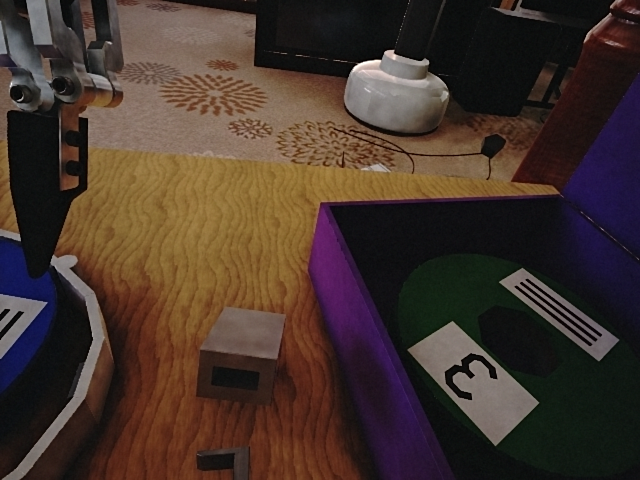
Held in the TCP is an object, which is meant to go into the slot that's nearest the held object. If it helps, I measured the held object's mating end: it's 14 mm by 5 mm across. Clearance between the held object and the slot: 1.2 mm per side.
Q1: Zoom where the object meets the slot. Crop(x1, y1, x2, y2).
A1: crop(140, 310, 310, 480)
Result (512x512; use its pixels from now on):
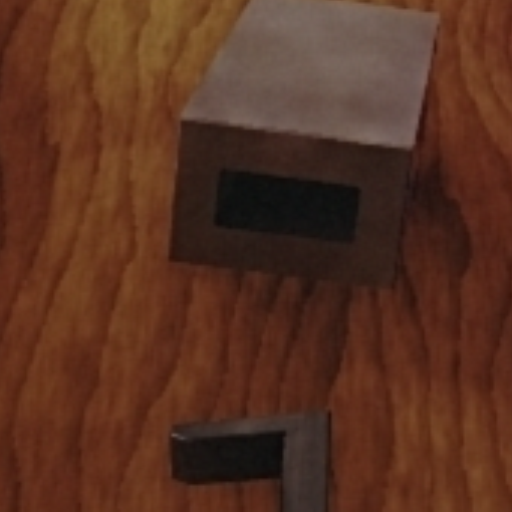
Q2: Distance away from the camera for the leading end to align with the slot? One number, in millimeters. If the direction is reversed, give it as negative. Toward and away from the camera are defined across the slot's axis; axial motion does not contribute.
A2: -1
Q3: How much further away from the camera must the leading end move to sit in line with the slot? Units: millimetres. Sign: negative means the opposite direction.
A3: -1
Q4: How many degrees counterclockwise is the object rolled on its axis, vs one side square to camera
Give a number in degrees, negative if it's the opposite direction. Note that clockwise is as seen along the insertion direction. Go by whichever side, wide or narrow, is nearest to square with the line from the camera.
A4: 5
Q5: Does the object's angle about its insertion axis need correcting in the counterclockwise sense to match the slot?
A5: No.
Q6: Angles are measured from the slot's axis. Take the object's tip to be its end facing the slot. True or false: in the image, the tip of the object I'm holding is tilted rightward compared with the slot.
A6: False
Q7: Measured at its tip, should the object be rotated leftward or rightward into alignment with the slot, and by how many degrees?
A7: Rightward, 9°
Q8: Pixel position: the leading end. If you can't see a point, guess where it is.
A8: (252, 436)
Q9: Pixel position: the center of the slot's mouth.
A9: (287, 206)
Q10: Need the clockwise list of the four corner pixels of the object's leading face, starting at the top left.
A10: (171, 419), (330, 407), (329, 453), (172, 466)
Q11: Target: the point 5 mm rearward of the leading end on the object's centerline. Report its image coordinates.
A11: (247, 481)
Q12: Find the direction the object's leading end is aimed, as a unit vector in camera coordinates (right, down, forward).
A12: [-0.16, -0.23, 0.96]
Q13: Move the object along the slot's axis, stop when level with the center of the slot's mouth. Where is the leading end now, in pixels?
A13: (317, 227)
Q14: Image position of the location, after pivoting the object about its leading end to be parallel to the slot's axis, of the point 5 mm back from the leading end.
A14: (238, 480)
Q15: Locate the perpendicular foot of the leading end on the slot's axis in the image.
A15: (212, 410)
